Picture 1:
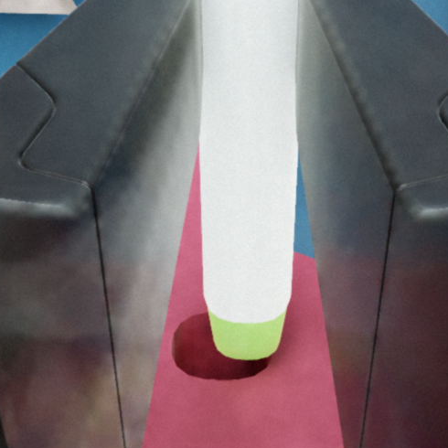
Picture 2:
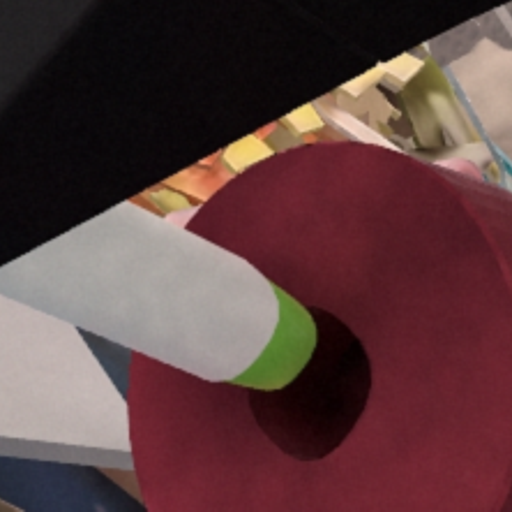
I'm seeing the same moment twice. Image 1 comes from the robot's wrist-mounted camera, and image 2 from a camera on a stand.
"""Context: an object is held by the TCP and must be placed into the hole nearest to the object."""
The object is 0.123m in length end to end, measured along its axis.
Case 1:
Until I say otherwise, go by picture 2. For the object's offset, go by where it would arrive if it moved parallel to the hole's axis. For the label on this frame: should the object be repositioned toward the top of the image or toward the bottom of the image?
Bottom
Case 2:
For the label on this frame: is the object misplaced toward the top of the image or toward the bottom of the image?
Top
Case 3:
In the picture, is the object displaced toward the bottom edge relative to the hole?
No
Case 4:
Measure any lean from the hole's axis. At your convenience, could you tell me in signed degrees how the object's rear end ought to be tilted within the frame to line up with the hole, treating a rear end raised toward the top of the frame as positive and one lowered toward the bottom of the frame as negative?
-8°
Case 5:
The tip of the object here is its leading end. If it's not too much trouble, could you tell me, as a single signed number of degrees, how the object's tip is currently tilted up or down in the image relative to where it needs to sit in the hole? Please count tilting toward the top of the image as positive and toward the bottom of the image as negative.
-8°
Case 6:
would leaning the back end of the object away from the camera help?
yes
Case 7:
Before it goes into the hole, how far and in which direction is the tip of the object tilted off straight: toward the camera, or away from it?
4° away from the camera
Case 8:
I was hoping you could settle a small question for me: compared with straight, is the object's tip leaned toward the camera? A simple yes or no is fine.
No
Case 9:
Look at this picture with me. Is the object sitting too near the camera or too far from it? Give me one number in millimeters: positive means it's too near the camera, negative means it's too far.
-2.1 mm
